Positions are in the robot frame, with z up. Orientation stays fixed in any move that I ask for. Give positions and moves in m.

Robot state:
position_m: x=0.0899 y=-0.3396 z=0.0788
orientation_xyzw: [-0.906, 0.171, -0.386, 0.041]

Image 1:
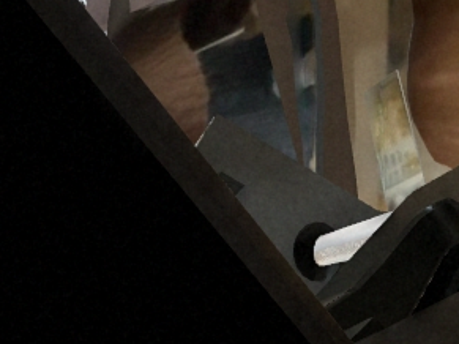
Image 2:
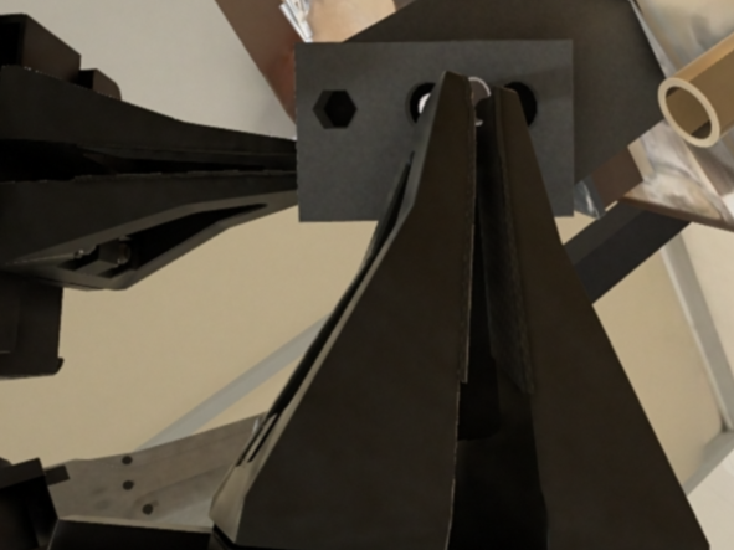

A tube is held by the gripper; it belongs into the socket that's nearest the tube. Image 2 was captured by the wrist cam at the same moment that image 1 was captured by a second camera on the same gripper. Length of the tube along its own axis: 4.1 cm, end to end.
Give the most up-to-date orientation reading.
[-0.906, 0.171, -0.386, 0.041]
